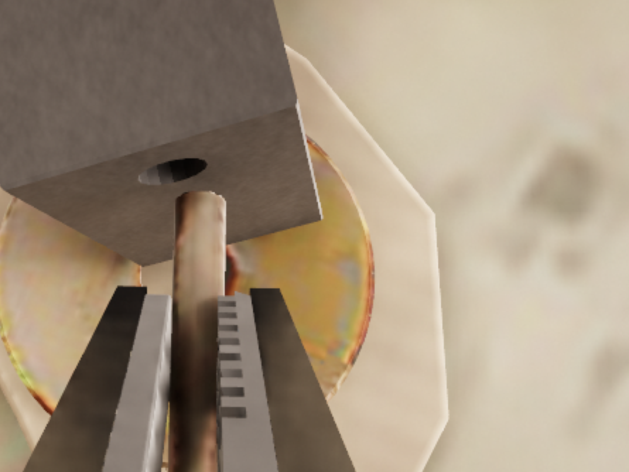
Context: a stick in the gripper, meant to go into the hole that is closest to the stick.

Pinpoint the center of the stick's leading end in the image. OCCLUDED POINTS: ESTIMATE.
(200, 200)
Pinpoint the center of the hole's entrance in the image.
(172, 172)
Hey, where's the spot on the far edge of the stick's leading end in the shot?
(201, 210)
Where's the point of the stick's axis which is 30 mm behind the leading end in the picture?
(195, 439)
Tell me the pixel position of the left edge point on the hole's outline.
(137, 180)
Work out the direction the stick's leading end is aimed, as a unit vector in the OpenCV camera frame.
[0.02, -0.97, 0.25]
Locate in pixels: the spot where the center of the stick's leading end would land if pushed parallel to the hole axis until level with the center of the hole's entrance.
(194, 174)
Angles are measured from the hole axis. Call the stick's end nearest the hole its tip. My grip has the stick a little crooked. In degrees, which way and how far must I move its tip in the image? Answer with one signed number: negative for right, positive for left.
12.9°
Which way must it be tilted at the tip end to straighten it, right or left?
left
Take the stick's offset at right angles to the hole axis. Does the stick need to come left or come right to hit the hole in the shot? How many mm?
Left, 2.6 mm
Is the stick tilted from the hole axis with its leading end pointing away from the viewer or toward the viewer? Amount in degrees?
Away, 8.9°
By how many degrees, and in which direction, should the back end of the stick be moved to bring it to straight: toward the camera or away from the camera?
8.9°, away from the camera
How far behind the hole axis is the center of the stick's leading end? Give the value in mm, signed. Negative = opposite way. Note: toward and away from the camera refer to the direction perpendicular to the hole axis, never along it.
3.1
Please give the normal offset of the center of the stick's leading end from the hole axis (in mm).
4.0 mm
